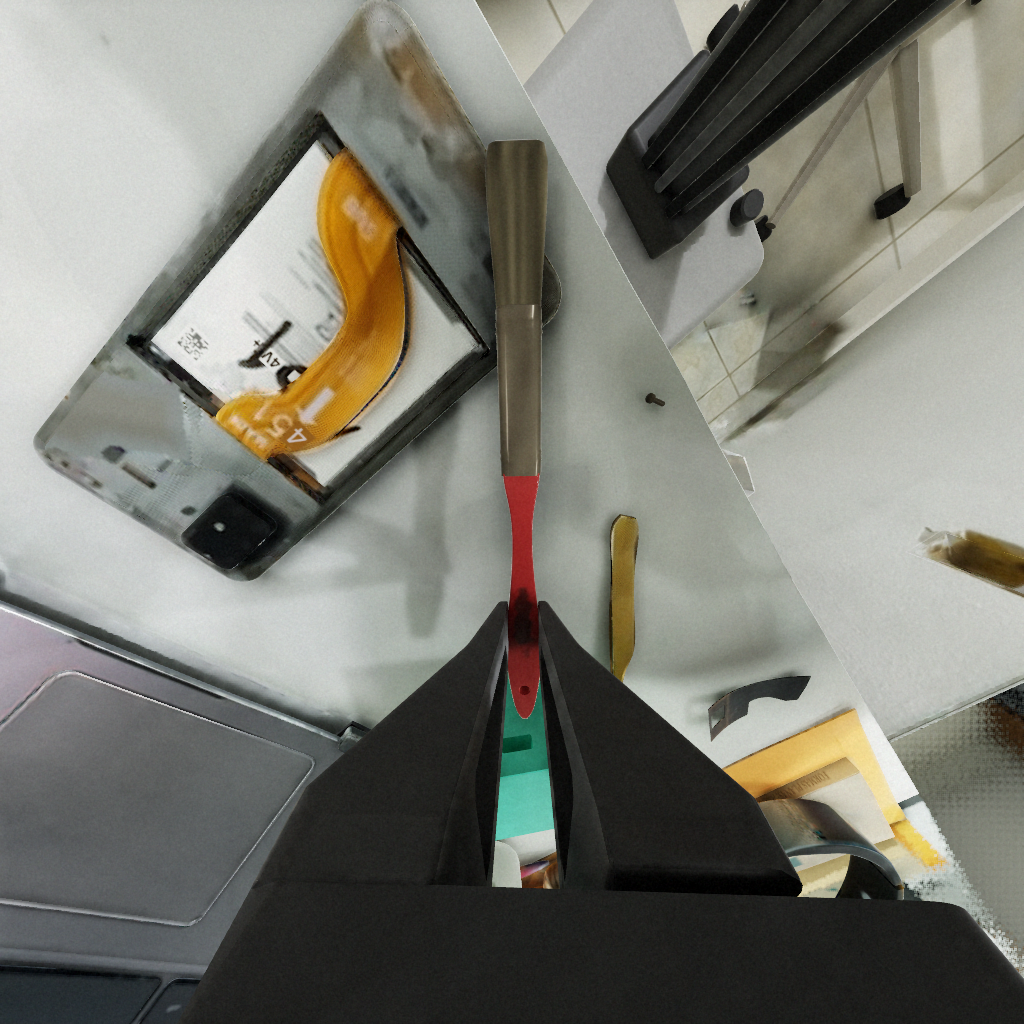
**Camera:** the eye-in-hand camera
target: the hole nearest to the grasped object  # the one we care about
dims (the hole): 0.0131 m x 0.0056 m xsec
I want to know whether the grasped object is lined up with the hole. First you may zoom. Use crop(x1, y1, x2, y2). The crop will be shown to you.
crop(440, 620, 600, 780)
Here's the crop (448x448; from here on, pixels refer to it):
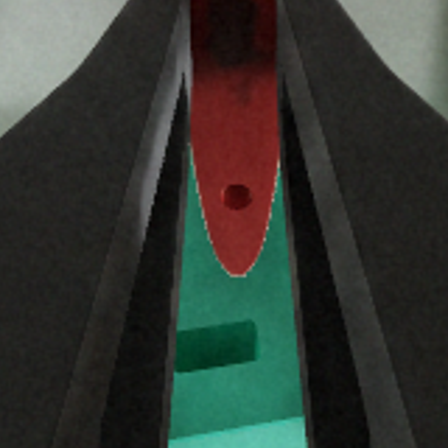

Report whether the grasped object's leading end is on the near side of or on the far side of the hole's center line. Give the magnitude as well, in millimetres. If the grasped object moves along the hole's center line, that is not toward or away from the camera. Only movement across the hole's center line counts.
1.7 mm to the far side

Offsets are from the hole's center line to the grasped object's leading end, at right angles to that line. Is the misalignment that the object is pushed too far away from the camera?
Yes
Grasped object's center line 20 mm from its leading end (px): (235, 149)

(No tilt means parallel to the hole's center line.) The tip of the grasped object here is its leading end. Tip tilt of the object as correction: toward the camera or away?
As correction, the tip should be tilted 8° away from the camera.

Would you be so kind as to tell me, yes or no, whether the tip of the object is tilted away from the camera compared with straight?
No
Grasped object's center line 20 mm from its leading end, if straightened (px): (235, 166)

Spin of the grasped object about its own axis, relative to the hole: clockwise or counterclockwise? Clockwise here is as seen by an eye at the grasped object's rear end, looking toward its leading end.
Clockwise
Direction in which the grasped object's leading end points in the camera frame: [0.03, 0.96, 0.28]
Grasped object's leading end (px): (237, 263)
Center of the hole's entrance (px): (215, 346)
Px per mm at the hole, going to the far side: 7.4

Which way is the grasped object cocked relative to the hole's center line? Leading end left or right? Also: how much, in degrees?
0 deg
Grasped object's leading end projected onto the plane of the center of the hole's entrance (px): (238, 333)
